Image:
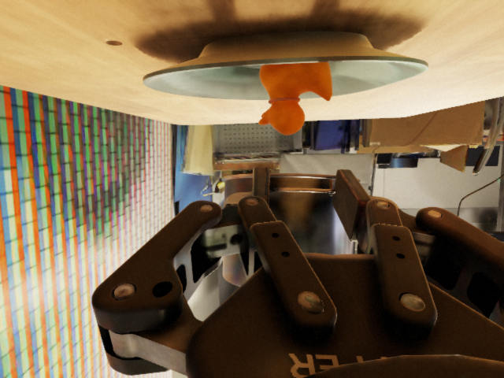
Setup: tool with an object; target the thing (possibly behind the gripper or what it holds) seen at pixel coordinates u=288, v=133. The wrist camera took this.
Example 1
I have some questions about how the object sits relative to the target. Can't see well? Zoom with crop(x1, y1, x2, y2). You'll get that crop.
crop(150, 20, 390, 260)
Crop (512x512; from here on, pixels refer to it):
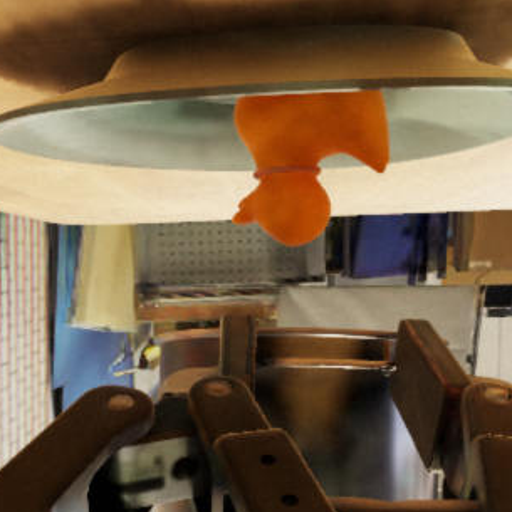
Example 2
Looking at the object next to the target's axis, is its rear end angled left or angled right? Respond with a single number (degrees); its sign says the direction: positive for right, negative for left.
-2
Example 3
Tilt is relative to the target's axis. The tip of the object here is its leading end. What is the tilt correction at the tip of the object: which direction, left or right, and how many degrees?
Left, 2°
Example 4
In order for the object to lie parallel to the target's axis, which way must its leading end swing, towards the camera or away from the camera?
towards
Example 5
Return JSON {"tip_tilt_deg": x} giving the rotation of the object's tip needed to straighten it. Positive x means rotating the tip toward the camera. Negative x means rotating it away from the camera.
{"tip_tilt_deg": 11}
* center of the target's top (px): [295, 242]
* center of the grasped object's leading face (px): [297, 341]
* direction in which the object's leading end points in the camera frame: [0.02, -1.00, 0.05]
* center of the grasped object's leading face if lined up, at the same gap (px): [296, 341]
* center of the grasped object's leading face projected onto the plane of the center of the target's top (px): [295, 242]
